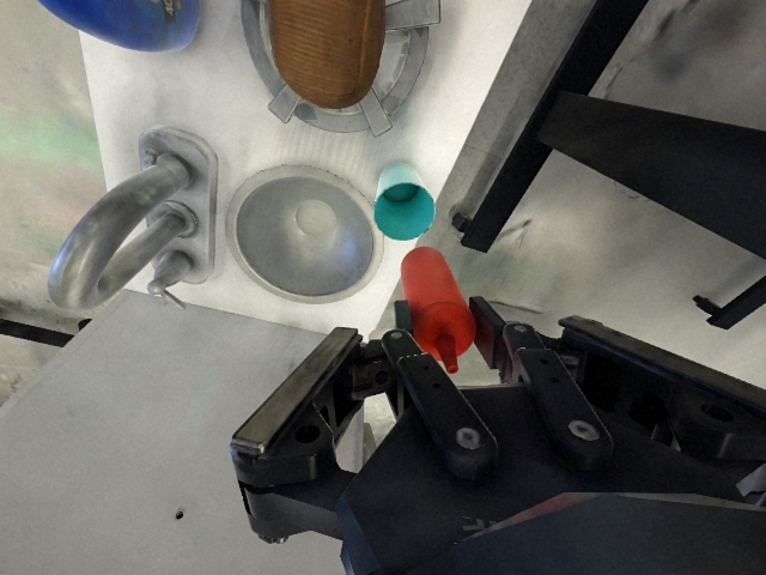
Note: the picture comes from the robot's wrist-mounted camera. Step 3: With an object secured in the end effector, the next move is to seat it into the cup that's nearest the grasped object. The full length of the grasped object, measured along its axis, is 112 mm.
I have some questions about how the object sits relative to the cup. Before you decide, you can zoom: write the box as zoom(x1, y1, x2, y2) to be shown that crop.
zoom(230, 170, 550, 490)
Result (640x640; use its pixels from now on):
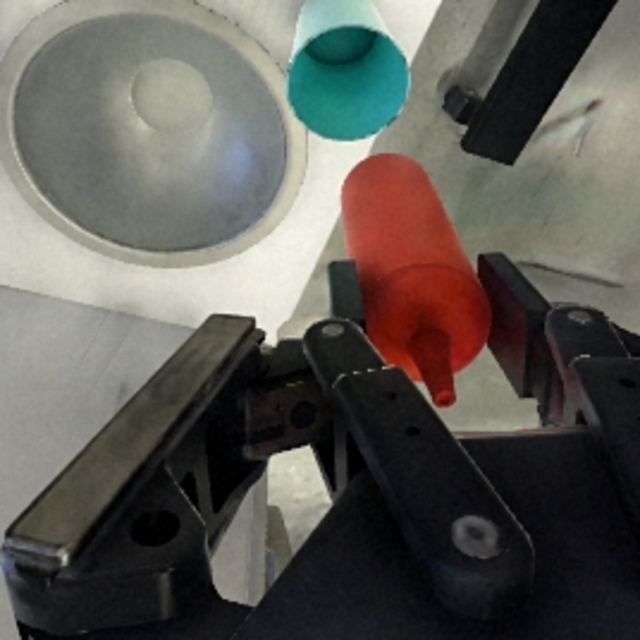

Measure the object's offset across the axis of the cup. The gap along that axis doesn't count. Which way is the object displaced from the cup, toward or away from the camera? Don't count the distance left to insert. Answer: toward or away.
away

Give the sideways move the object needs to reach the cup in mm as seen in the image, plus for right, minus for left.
-6.3 mm

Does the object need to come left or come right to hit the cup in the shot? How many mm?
Left, 6.3 mm

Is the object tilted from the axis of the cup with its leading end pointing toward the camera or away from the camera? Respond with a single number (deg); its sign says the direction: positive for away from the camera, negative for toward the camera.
+10.9

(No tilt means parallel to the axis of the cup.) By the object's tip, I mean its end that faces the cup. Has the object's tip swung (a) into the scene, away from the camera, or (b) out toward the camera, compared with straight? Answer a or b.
a

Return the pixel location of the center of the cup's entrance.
(347, 86)

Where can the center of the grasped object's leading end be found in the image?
(385, 195)

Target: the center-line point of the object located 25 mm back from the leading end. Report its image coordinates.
(393, 224)

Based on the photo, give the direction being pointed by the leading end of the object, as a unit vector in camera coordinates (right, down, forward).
[0.00, -0.45, 0.89]

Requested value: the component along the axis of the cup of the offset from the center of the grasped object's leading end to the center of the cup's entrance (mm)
34.5

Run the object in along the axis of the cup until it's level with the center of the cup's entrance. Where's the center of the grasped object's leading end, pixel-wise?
(375, 148)

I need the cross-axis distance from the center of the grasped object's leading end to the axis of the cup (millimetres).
30.6
